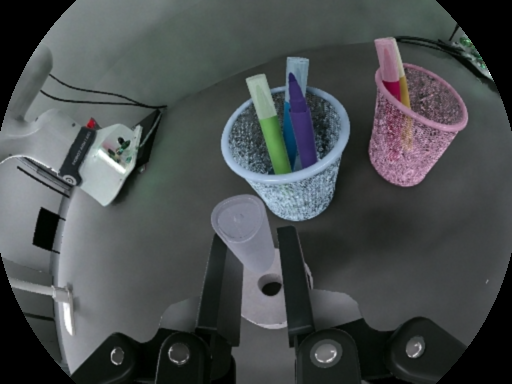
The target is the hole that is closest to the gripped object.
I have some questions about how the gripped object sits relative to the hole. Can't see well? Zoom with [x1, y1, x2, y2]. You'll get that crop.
[190, 120, 380, 310]
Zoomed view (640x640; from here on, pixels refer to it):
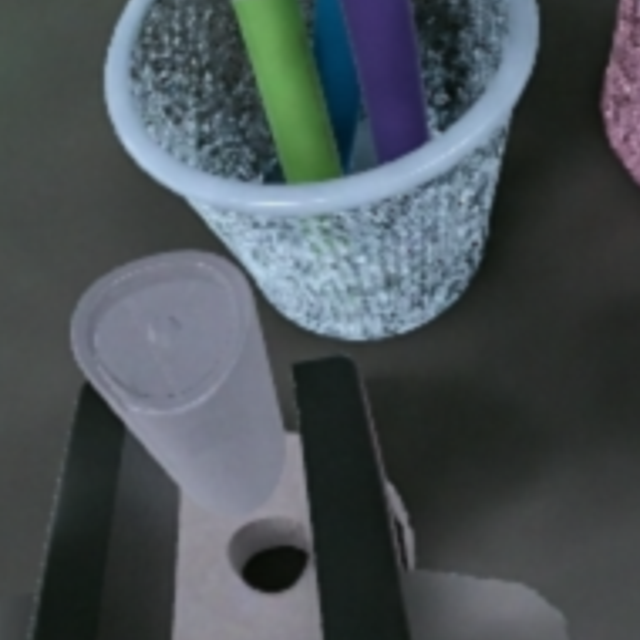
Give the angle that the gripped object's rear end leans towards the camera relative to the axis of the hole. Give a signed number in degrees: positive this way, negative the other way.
8
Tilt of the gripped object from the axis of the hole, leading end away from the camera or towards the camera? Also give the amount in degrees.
away, 8 degrees
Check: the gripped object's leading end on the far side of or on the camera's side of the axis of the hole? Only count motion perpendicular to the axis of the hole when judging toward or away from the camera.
camera's side
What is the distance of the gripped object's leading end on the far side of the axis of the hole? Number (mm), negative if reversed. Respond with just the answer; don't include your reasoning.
-5
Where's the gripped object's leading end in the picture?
[229, 458]
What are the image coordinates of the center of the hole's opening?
[269, 553]
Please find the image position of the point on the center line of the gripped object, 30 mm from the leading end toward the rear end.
[172, 348]
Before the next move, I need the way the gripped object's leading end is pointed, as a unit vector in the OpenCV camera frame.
[0.17, 0.62, 0.77]
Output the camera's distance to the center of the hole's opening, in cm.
13.3 cm
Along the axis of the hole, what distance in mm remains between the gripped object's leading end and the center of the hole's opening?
56 mm
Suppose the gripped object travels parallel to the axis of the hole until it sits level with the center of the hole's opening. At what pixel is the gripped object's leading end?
[274, 574]
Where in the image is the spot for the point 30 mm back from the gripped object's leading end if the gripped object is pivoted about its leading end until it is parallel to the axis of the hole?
[174, 307]
